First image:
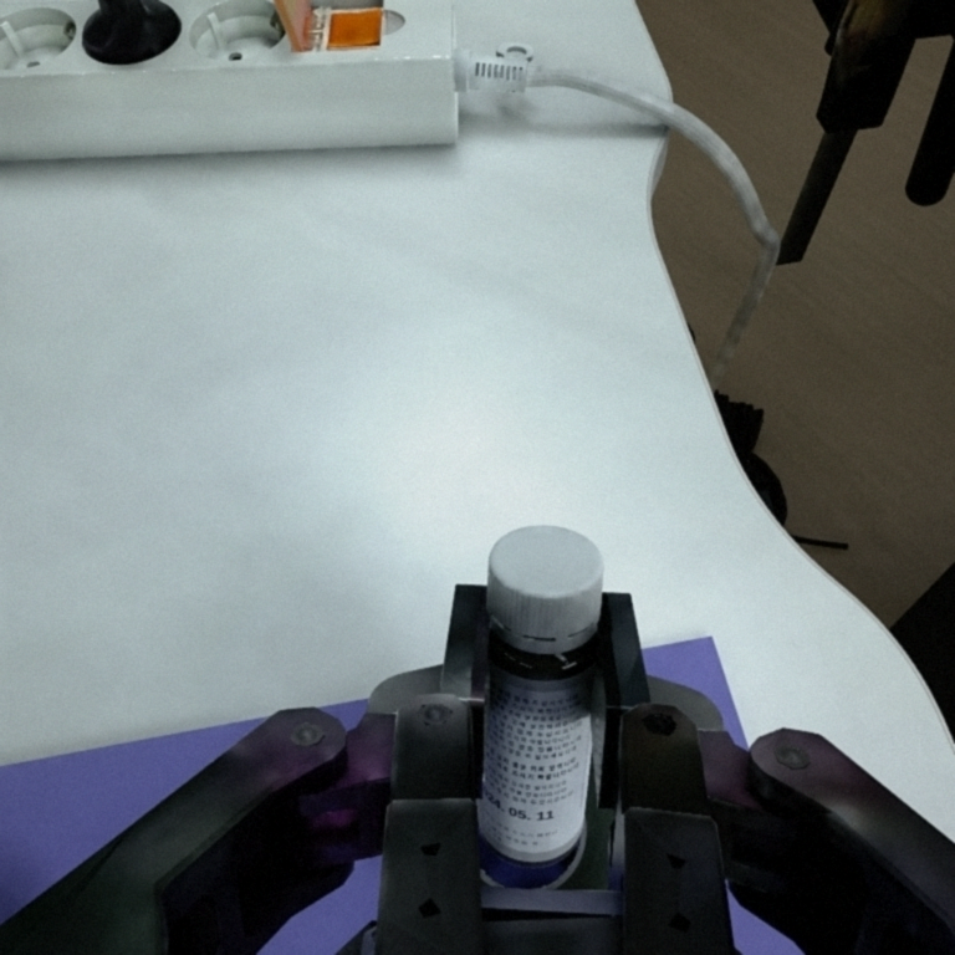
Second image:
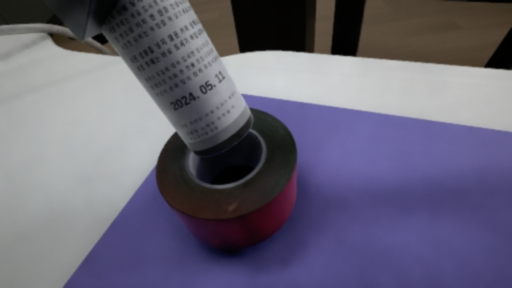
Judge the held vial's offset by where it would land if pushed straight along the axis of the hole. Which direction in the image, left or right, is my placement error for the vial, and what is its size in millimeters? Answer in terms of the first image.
Right, 1 mm

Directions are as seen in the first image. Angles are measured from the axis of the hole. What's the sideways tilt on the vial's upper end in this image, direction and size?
Right, 3°

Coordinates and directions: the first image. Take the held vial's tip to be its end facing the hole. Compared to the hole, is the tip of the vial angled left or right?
Left.

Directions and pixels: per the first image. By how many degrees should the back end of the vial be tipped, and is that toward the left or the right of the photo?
3°, toward the left.

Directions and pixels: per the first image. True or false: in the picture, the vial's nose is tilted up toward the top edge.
False

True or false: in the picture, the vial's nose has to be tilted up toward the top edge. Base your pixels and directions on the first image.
True

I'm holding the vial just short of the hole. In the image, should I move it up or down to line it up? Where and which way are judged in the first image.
up

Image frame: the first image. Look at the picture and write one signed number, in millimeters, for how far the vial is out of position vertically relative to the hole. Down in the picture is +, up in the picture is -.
+1 mm

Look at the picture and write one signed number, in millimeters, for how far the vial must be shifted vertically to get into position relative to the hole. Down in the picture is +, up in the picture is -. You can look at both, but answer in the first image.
-1 mm
